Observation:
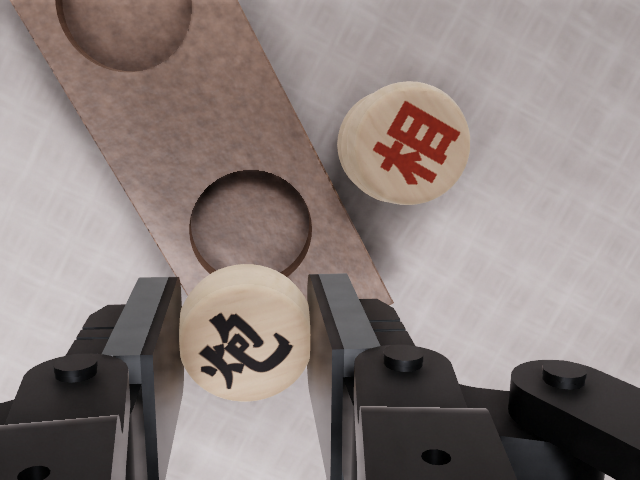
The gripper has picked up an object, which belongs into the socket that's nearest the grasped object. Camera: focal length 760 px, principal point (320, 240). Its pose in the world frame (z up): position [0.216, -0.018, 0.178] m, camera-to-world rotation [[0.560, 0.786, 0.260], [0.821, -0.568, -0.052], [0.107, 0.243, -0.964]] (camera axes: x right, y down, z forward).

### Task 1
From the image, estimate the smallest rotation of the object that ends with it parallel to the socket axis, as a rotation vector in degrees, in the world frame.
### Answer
[-5, -6, 0]

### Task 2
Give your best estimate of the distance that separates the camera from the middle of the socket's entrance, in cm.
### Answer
16.7 cm

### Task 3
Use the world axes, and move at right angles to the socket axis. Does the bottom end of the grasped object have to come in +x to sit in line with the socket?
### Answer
no

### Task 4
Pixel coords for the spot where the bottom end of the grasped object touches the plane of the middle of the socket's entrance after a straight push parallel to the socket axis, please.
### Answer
(244, 275)

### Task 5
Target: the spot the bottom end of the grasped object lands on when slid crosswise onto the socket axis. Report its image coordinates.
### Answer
(254, 266)

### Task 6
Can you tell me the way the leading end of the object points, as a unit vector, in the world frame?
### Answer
[-0.11, 0.09, -0.99]

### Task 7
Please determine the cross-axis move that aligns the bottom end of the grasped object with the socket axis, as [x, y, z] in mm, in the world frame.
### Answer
[-7.4, 7.1, 0.0]

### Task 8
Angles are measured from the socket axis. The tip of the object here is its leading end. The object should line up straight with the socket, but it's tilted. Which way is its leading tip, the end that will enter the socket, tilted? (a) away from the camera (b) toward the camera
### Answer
b

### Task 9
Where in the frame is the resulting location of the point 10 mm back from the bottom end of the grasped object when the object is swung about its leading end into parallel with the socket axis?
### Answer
(246, 338)

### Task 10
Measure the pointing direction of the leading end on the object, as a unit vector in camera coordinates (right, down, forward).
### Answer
[-0.09, -0.38, 0.92]

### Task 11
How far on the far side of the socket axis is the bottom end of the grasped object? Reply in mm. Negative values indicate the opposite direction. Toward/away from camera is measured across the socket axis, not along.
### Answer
+10.1

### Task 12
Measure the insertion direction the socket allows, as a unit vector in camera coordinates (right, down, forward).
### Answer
[-0.11, -0.24, 0.96]

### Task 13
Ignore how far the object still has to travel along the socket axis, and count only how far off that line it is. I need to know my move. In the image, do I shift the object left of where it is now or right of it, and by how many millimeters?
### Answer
Right of it, 2.1 mm

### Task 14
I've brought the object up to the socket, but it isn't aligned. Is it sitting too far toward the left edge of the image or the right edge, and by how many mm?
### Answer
The left edge, 2.1 mm

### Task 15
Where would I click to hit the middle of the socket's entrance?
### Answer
(251, 230)

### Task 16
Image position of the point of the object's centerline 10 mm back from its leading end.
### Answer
(246, 345)
